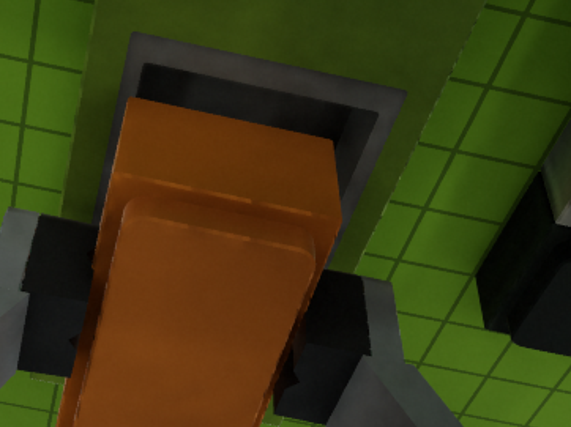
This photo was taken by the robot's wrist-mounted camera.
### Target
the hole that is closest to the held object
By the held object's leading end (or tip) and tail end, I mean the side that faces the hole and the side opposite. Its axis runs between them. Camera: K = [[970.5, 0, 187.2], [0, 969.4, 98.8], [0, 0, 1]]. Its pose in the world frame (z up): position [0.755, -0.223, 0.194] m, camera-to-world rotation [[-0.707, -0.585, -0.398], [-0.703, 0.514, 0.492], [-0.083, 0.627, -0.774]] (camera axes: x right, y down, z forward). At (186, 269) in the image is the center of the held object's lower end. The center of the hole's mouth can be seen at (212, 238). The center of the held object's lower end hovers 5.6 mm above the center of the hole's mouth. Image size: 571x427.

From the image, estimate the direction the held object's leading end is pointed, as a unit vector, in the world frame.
[-0.06, 0.09, -0.99]
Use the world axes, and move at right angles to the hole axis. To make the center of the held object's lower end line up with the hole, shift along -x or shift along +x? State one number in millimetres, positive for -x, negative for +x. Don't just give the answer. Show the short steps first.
Move right ≈ 3.9 mm, along [-0.75, -0.66, 0.00]
Move farther from the camera ≈ -2.2 mm, along [-0.66, 0.75, 0.00]
x: 3.9 × -0.75 + -2.2 × -0.66 = -1.5 mm
Answer: 1.5
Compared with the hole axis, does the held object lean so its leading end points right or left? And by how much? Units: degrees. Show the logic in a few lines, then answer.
Leading end at (186, 269)
20 mm back along its center line: (178, 361)
If it were straight, that would be at (175, 370)
The difference has a component of 2.5 px right
At about 6.62 px/mm, that's 2.5 / 6.62 = 0.4 mm
Its tail end leans asin(0.4 / 20) = 1° that way, so its leading end points left
Answer: left, 1°
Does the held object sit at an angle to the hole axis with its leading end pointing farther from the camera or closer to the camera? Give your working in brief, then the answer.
Leading end at (186, 269)
20 mm back along its center line: (178, 361)
If it were straight, that would be at (175, 370)
The difference has a component of 8.7 px closer to the camera
At about 3.97 px/mm, that's 8.7 / 3.97 = 2.2 mm
Its tail end leans asin(2.2 / 20) = 6° that way, so its leading end points farther from the camera
Answer: farther
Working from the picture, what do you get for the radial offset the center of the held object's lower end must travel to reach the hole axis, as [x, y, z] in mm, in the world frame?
[-1.5, -4.2, 0.0]
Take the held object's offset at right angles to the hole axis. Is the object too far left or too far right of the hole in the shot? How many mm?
Left, 3.9 mm
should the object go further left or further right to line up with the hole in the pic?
further right
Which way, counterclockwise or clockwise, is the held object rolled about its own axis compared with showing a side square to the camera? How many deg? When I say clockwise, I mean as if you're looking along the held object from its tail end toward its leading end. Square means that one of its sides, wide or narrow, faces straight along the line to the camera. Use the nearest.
clockwise, 9°
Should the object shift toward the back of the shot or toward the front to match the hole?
Toward the front
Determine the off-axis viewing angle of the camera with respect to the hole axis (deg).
47°
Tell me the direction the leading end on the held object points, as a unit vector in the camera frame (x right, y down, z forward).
[0.06, -0.54, 0.84]
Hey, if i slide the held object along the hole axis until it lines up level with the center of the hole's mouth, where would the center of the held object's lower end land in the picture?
(189, 245)
